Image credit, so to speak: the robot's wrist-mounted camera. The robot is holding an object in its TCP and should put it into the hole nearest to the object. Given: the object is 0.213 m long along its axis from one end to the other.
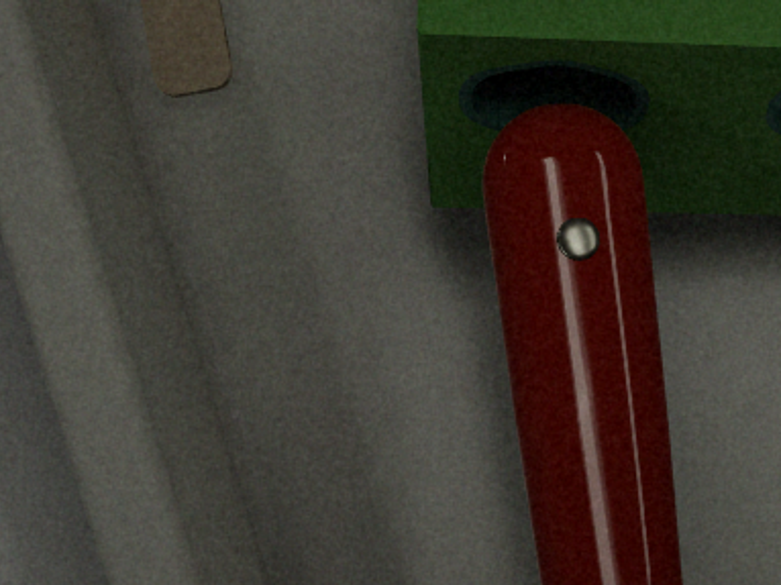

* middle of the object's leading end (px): (553, 105)
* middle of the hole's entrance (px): (554, 102)
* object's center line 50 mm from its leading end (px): (605, 532)
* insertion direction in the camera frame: [-0.04, -0.94, 0.34]
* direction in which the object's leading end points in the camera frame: [-0.12, -0.99, 0.00]
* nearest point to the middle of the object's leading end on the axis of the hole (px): (555, 125)
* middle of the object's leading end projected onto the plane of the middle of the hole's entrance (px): (553, 81)
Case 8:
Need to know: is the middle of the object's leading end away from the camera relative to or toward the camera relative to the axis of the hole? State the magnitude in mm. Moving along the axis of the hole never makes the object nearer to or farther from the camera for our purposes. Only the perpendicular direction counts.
toward, 4 mm
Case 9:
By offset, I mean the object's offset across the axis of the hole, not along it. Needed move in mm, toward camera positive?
-4 mm
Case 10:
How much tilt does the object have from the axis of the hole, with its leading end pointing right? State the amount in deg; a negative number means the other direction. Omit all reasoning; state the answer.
-6
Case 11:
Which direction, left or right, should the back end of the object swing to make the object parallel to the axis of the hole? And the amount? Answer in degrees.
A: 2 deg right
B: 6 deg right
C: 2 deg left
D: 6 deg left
D
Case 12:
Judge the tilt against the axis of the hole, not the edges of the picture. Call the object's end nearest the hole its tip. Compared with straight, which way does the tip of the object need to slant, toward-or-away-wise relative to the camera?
Away from the camera
